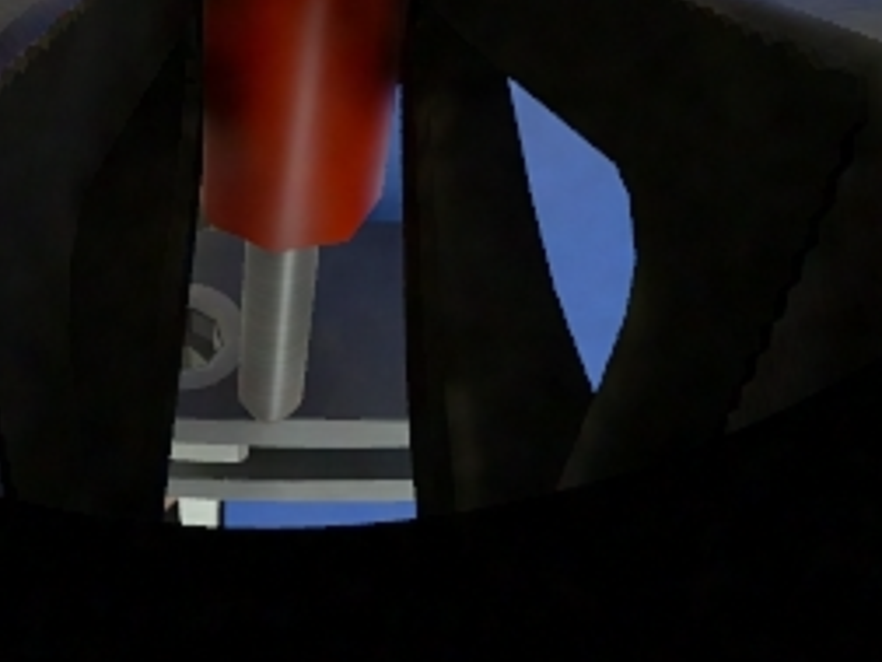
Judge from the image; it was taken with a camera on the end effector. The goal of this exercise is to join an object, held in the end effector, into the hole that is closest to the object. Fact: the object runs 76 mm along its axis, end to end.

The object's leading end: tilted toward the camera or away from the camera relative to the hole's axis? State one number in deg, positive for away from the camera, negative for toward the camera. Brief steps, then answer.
If it were straight, the object would be seen about 26° from end-on
It's seen about 35° from end-on
Its tail end leans 35 - 26 = 9° away from the camera, so its leading end points toward the camera
=> -9

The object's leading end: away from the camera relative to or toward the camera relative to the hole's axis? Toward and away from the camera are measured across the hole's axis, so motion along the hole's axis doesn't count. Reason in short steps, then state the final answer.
Leading end at (268, 417), hole at (184, 334)
Gap along the axis ≈ 6.8 mm
Pushed straight in, it lands at (266, 441)
Its miss has a component of 105.8 px toward the camera
Scale that way ≈ 7.02 px/mm
Offset = 105.8 / 7.02 = 15.1 mm
=> toward

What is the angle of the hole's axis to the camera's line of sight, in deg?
30

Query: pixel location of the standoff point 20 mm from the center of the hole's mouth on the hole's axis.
(180, 247)

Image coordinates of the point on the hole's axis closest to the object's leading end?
(183, 307)

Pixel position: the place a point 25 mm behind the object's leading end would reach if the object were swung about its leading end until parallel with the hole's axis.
(277, 307)

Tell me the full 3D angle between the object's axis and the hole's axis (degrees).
9
